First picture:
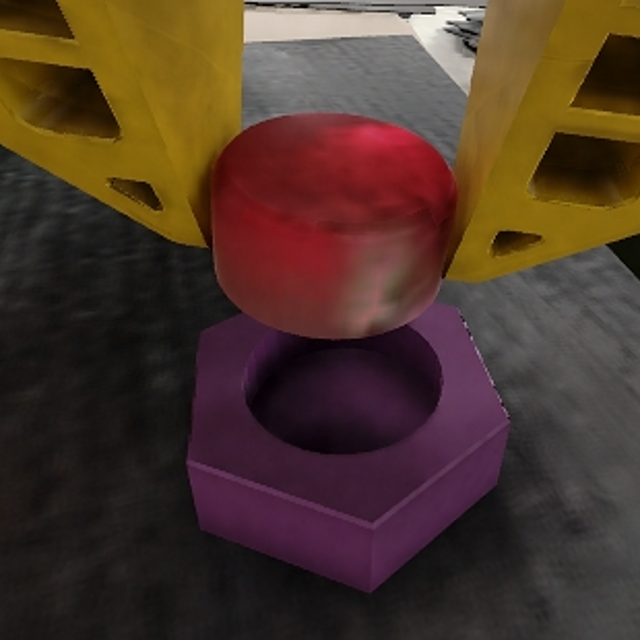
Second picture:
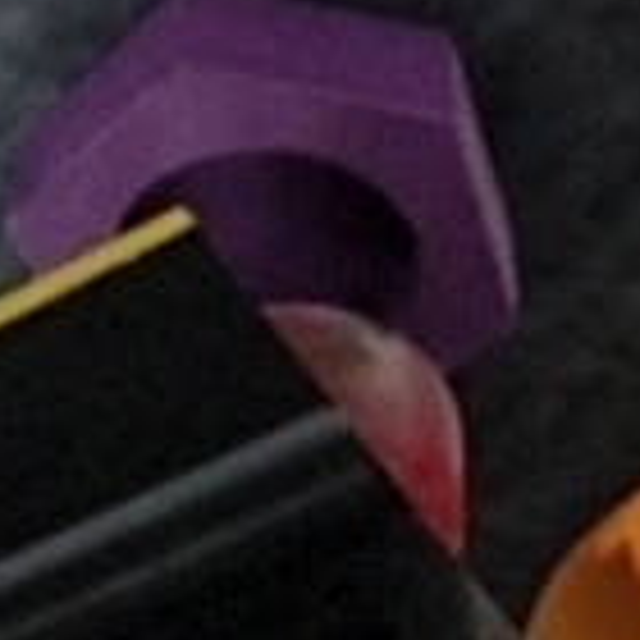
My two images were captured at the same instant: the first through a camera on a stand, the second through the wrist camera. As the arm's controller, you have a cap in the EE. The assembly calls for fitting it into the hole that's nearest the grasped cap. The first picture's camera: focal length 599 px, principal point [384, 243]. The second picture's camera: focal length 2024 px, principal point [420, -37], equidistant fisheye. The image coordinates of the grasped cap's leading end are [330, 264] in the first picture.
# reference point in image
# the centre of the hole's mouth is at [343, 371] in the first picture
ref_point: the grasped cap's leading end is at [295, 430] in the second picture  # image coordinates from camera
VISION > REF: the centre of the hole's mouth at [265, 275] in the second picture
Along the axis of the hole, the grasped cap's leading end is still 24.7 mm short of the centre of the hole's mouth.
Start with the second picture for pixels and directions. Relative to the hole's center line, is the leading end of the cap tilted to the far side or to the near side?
far side
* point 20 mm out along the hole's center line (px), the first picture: [344, 277]
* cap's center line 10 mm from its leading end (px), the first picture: [335, 206]
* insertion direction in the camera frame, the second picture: [-0.03, -0.51, 0.86]
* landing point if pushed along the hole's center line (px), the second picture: [299, 273]
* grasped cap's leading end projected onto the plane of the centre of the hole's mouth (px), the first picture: [331, 385]
